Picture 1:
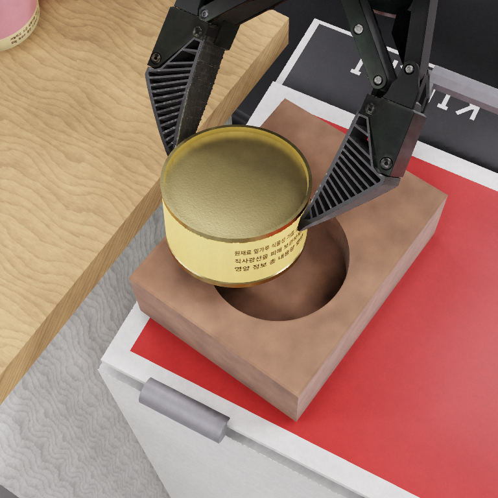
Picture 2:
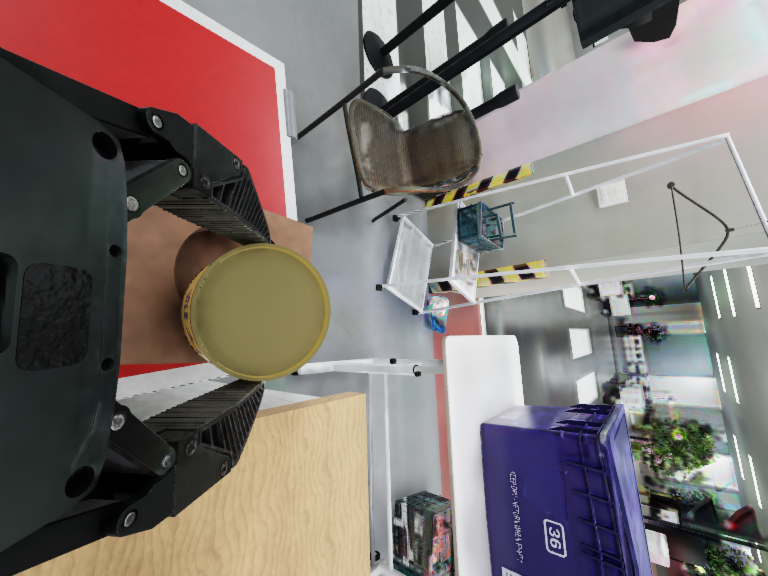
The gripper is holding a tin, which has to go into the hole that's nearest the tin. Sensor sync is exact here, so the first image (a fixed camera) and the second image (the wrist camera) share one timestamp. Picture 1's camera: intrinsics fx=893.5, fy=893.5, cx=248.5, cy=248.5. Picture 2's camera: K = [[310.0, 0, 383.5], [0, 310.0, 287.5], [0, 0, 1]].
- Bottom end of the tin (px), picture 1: (236, 229)
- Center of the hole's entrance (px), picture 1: (277, 254)
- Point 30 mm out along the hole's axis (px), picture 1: (277, 228)
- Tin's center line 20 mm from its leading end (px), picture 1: (236, 204)
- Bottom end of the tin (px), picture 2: (249, 311)
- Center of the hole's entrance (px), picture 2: (239, 276)
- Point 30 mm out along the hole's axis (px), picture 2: (262, 269)
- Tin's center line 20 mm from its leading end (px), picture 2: (258, 311)
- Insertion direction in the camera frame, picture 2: [-0.76, 0.13, 0.64]
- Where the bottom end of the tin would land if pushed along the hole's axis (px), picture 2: (243, 312)
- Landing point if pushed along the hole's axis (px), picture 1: (237, 236)
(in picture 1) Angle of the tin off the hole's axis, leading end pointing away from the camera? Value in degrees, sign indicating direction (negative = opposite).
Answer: -11
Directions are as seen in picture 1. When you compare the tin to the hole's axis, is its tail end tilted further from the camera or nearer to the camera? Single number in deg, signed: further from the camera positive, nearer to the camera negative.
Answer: +11
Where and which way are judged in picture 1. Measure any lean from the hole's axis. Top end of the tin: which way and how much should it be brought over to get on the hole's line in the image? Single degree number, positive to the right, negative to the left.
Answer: -2°
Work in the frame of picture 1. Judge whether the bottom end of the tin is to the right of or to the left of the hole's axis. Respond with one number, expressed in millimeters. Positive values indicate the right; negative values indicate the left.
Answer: -21.2
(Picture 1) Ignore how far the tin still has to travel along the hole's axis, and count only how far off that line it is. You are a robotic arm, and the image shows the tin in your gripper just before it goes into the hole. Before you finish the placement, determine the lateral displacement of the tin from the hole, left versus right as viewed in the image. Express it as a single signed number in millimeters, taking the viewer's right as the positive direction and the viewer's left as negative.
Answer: -21.2 mm
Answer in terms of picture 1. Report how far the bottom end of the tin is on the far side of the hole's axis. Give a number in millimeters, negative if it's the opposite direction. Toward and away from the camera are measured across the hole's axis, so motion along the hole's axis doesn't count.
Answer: +11.3
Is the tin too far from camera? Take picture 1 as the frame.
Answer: Yes
